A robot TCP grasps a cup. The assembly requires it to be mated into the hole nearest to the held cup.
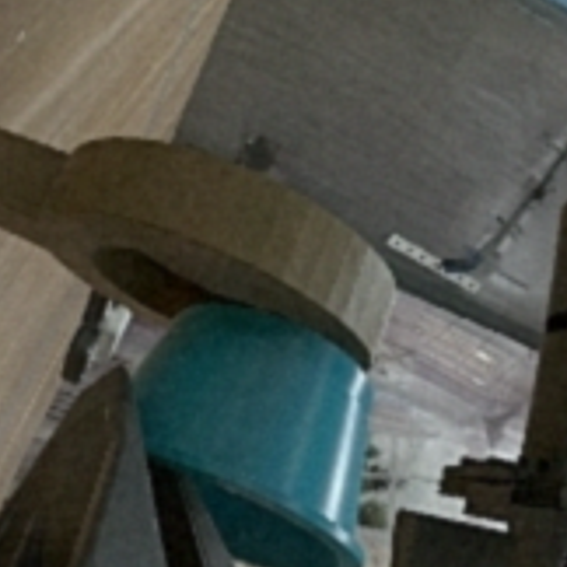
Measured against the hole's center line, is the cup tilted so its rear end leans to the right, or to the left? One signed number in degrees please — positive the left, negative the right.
1
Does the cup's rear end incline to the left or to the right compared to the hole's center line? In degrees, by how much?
1 degree left
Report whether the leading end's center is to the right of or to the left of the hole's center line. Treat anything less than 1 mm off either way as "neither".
Right
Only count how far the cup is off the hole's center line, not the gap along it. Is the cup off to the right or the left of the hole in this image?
The right
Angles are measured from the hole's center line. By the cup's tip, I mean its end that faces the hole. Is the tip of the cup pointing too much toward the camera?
No
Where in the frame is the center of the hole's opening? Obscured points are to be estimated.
(197,305)
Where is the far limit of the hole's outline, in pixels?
(193,330)
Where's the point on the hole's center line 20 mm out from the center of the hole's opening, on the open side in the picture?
(167,376)
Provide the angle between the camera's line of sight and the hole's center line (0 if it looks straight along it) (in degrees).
76
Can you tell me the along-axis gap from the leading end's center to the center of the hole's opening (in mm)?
8.2
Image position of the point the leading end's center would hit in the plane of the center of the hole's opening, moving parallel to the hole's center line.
(281,339)
